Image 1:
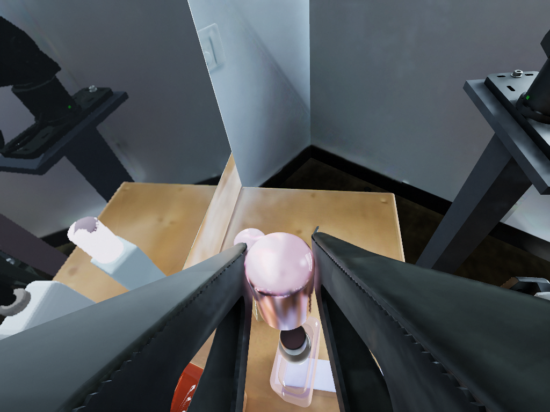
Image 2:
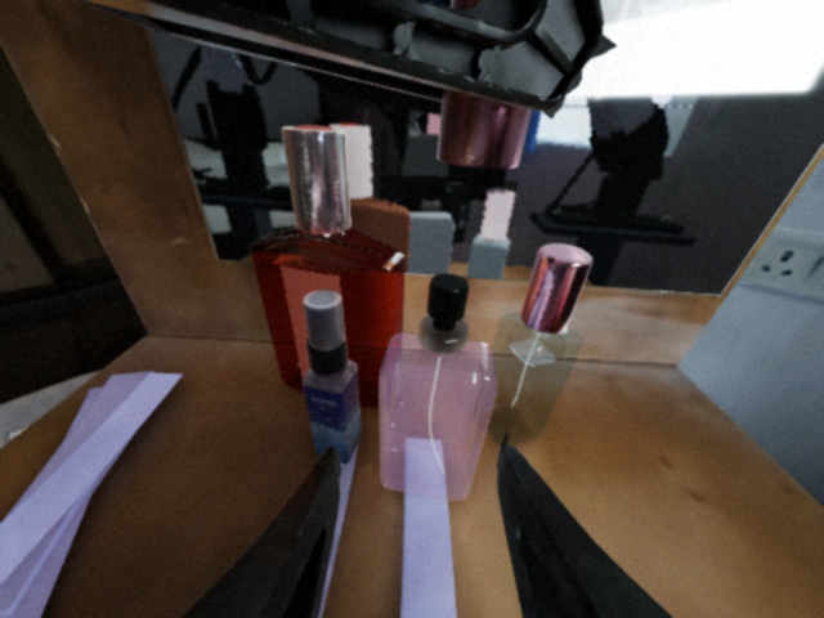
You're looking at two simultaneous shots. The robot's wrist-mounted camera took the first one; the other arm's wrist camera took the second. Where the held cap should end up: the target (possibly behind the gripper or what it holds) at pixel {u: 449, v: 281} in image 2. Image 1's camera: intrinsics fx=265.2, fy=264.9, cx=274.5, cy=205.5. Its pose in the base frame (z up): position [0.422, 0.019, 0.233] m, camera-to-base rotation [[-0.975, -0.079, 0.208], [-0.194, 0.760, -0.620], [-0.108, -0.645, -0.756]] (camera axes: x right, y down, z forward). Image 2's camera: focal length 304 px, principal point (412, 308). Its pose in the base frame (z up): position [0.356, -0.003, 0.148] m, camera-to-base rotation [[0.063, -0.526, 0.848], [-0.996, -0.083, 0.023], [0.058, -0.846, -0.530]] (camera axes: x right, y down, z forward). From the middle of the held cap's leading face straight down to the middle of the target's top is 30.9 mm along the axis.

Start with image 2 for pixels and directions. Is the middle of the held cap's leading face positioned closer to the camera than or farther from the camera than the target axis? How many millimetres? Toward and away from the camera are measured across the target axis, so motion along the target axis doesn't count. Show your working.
Image 2: lower end at (477, 161), target at (449, 281)
Image 1: lower end at (285, 301), target at (292, 335)
Let g be the gap along the axis, d the offset away from image 2's camera, and s the offset to the right in image 2
s ≈ 2.6 mm
In image 2 it looks 28.4 mm out along the axis: 0.9 g + 0.44 d - 0.01 s = 28.4
In image 1 it looks -0.2 mm across the axis (right is positive): -0.88 d + 0.48 s = -0.2
Solving: g = 30.8 mm, d = 1.6 mm
Final answer: 1.6 mm farther
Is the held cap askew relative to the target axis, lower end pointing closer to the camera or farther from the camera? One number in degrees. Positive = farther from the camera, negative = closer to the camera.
+1
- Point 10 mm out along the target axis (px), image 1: (291, 328)
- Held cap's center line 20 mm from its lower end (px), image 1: (281, 276)
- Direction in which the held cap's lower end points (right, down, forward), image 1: [0.08, 0.64, 0.76]
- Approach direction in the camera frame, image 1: [0.11, 0.65, 0.76]
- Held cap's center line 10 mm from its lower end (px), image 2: (485, 110)
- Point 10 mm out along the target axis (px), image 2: (454, 247)
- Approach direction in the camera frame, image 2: [-0.06, 0.85, 0.53]
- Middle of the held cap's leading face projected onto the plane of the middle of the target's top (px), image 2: (458, 280)
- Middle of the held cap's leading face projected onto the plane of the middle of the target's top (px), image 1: (290, 328)
